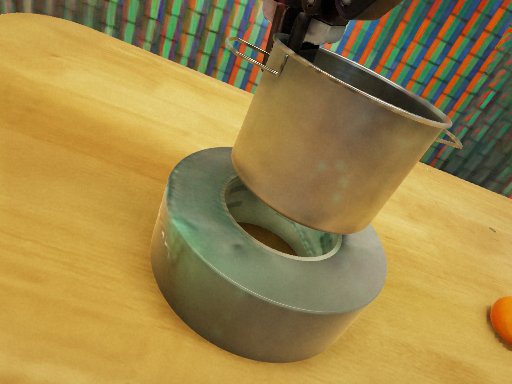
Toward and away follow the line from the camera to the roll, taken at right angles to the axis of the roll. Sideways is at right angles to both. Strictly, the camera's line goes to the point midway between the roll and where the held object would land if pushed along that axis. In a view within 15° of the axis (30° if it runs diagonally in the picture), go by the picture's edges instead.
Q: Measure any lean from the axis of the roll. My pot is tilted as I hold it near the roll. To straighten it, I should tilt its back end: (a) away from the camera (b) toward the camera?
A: b
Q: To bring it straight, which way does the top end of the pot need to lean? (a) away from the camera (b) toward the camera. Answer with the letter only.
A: b
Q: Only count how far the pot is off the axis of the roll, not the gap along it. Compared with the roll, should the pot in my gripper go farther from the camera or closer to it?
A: It should go closer to the camera.
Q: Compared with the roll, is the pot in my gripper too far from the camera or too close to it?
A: It's too far from the camera.
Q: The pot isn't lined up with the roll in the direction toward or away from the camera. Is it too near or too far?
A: Too far
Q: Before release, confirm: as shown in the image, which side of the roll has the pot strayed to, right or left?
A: Right
